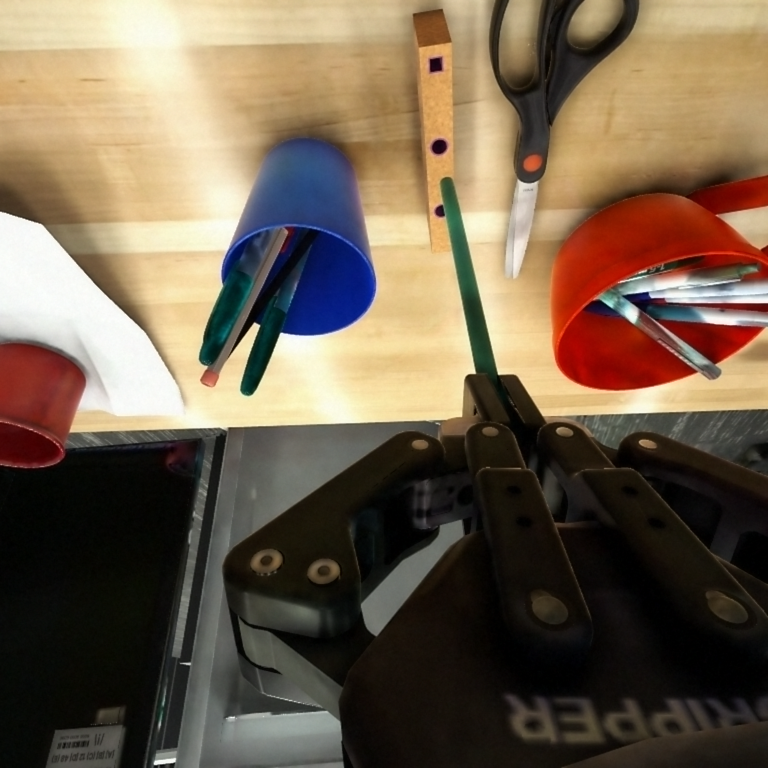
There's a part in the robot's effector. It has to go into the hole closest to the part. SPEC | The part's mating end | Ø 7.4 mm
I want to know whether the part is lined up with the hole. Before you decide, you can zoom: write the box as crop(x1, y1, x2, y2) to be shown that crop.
crop(390, 120, 500, 230)
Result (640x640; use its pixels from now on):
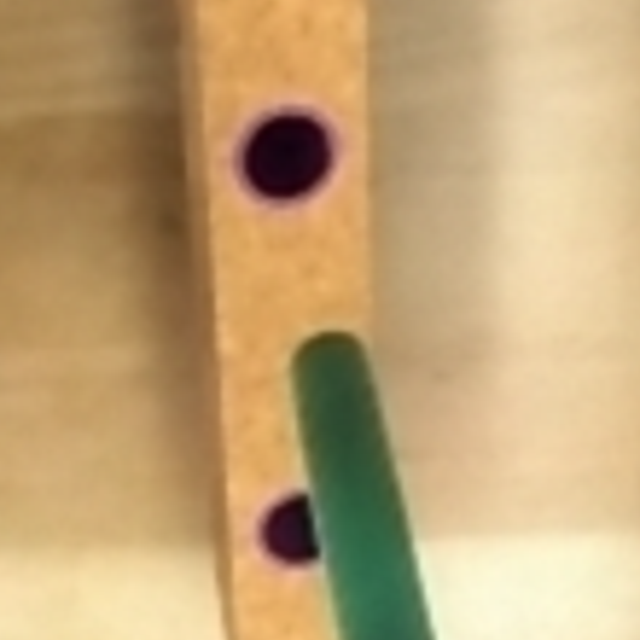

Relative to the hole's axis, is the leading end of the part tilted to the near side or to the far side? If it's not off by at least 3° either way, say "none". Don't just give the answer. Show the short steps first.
Leading end at (327, 361)
30 mm back along its center line: (369, 558)
If it were straight, that would be at (368, 579)
The difference has a component of 20.2 px to the near side
At about 10.31 px/mm, that's 20.2 / 10.31 = 2.0 mm
Its tail end leans asin(2.0 / 30) = 4° that way, so its leading end points to the far side
So: far side

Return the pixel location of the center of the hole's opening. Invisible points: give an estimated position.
(287, 157)

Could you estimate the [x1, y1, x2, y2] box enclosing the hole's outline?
[243, 113, 330, 199]

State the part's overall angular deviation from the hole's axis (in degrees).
4°
